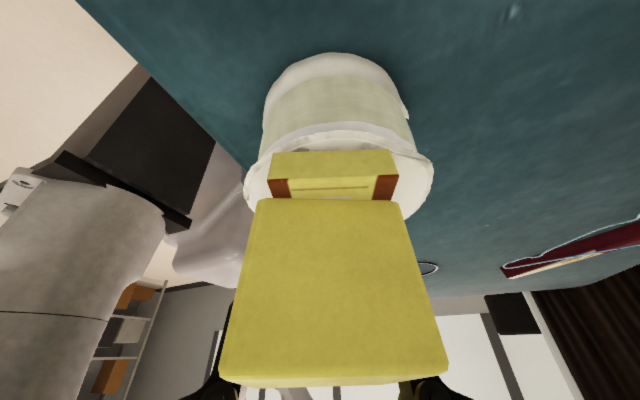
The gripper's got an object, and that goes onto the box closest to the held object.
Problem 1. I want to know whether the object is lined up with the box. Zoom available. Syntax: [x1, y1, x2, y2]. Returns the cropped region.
[80, 20, 460, 400]
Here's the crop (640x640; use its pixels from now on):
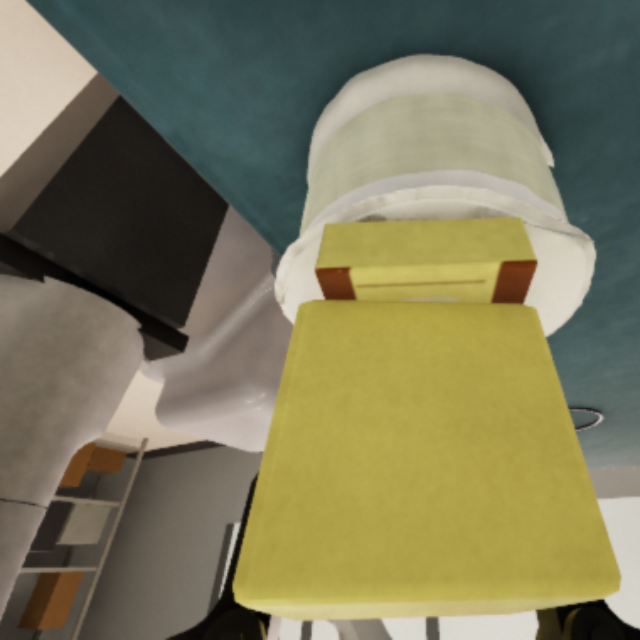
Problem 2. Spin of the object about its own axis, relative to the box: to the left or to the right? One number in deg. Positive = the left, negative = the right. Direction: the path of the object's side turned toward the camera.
-7
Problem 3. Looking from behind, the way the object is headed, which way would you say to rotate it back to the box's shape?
Counterclockwise.
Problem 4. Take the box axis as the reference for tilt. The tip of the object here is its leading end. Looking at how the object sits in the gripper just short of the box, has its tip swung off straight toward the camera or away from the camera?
Its tip has swung 7° away from the camera.
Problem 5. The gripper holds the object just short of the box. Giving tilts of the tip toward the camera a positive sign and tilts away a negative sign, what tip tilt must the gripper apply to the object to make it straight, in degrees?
+7°
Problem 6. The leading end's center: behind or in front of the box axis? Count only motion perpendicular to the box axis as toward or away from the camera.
In front
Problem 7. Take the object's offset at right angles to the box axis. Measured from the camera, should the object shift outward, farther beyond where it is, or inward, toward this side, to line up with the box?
Outward
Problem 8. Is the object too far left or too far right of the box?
left
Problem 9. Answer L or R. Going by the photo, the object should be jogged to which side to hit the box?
R
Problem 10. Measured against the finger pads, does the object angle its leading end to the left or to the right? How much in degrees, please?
1° left
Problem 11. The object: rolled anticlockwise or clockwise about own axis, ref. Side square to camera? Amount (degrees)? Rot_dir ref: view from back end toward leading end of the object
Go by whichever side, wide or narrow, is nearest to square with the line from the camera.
6° clockwise
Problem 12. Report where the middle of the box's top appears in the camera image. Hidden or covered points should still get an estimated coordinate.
(427, 364)
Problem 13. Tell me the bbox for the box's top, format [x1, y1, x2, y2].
[311, 262, 546, 414]
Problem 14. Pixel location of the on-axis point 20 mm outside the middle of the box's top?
(429, 414)
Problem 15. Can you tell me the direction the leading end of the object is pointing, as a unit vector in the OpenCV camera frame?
[-0.02, -0.75, 0.66]
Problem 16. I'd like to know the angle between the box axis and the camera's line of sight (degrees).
65
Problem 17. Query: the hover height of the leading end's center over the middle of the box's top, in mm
4.7
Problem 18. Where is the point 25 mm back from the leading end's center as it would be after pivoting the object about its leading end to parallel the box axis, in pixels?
(411, 433)
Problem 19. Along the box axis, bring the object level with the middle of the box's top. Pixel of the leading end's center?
(409, 352)
